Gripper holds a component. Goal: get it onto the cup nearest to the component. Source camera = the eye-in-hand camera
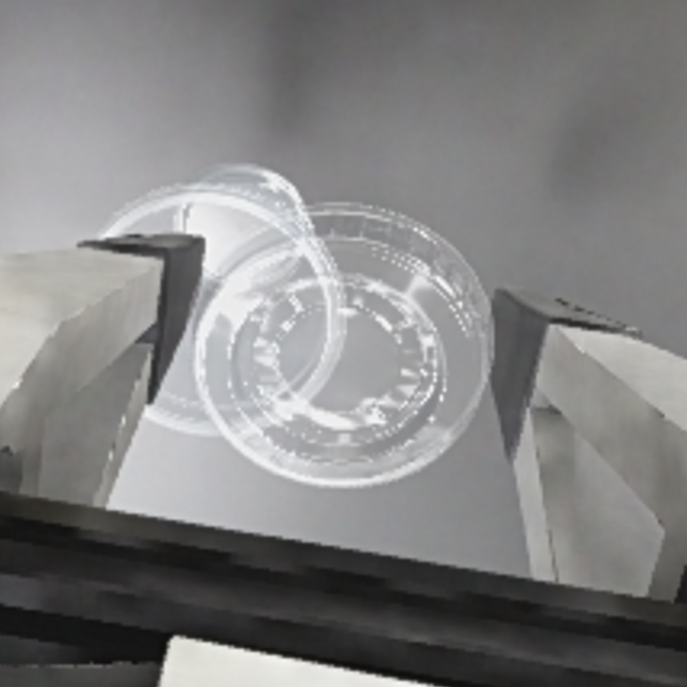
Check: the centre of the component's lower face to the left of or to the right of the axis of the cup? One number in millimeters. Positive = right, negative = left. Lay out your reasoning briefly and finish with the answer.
Leading end at (339, 342), cup at (207, 317)
Gap along the axis ≈ 2.8 mm
Pushed straight on, it lands at (340, 333)
Its miss has a component of 133.0 px right
Scale that way ≈ 6.4 px/mm
Offset = 133.0 / 6.4 = 20.8 mm
Answer: 20.8
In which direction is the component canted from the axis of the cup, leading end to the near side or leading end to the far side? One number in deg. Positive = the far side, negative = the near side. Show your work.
If it were straight, the component would be seen about 29° from end-on
It's seen about 33° from end-on
Its tail end leans 33 - 29 = 4° to the far side, so its leading end points to the near side
Answer: -4
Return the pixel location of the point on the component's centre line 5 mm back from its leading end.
(337, 361)
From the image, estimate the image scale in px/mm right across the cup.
6.4
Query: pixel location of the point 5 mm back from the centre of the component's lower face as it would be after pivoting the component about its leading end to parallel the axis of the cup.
(337, 359)
